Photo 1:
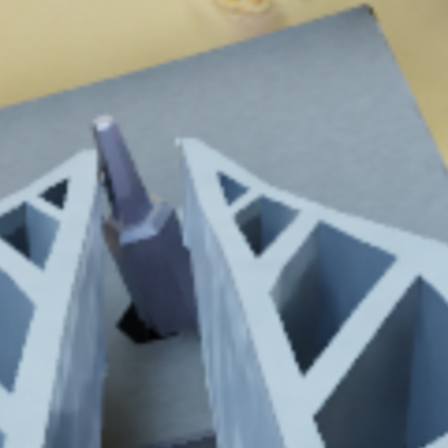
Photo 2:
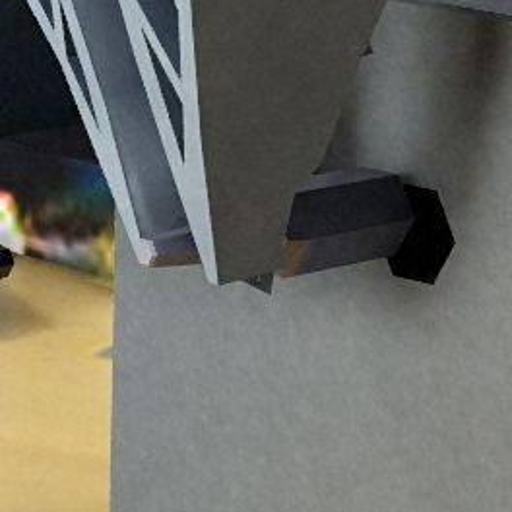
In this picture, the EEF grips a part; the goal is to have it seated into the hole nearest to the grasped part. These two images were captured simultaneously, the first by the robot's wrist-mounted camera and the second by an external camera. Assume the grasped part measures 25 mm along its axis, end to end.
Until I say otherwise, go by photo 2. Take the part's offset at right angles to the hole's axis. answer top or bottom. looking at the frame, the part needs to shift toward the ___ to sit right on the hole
bottom

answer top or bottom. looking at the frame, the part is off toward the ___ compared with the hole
top

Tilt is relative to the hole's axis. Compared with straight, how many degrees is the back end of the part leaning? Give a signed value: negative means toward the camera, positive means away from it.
-2°

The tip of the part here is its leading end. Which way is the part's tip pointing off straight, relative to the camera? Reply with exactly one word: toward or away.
away

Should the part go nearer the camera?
Yes
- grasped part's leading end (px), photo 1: [178, 315]
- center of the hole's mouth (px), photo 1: [155, 316]
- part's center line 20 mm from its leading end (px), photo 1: [112, 160]
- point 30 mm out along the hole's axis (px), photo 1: [61, 71]
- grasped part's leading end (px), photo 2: [385, 209]
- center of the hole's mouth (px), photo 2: [414, 233]
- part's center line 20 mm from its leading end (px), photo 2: [195, 246]
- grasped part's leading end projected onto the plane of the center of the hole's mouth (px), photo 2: [391, 208]
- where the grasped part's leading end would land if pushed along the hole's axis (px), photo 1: [179, 319]

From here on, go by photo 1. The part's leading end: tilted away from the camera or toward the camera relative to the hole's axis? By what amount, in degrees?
0°

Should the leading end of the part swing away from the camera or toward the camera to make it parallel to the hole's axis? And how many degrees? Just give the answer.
0°
